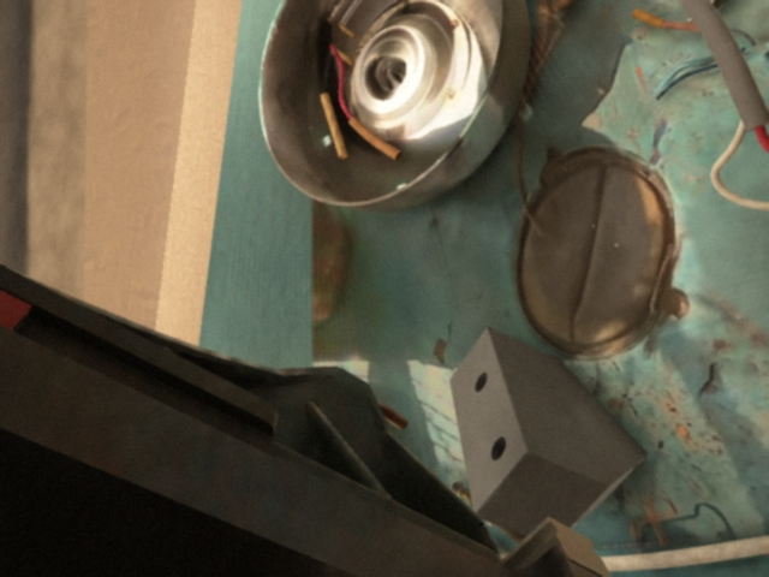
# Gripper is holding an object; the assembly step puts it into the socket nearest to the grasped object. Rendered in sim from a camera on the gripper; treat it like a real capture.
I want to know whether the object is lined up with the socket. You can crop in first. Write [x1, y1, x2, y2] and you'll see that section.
[360, 330, 570, 540]
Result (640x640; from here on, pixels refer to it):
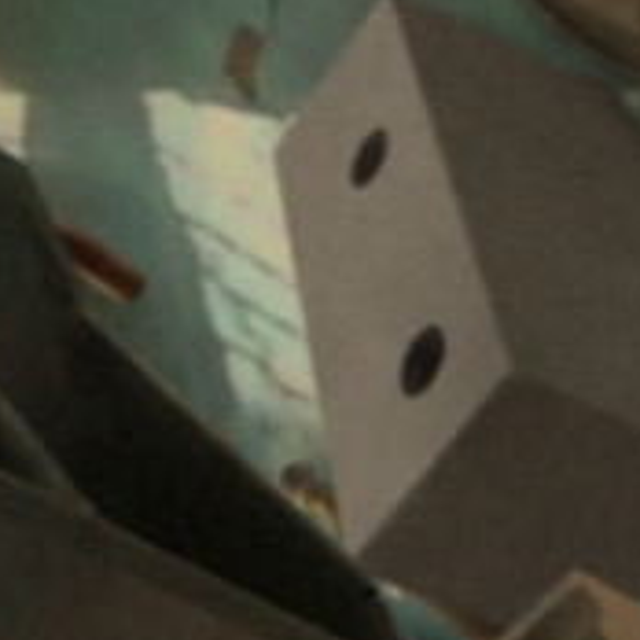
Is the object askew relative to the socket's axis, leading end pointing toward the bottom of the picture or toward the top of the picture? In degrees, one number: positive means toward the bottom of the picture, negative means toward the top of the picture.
5.8
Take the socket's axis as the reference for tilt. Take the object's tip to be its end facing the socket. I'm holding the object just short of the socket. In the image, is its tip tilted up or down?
Down
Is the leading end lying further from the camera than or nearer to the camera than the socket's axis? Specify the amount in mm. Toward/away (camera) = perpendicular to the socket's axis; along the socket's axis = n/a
Further, 6.2 mm
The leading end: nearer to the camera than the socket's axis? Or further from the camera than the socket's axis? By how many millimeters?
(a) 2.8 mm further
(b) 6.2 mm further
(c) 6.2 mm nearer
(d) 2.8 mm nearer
b
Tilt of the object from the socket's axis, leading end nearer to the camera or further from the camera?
Further
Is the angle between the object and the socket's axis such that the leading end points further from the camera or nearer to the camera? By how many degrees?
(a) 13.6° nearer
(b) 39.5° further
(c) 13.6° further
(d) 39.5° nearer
c
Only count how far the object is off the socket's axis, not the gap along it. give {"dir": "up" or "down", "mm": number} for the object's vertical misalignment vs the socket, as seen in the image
{"dir": "down", "mm": 3.9}
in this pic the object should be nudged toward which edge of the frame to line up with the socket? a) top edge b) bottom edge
a
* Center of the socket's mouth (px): (422, 361)
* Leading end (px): (134, 287)
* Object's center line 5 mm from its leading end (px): (96, 266)
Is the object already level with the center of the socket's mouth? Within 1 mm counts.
No
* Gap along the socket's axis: 28.3 mm
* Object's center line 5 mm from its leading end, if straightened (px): (89, 269)
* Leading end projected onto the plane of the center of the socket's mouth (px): (380, 387)
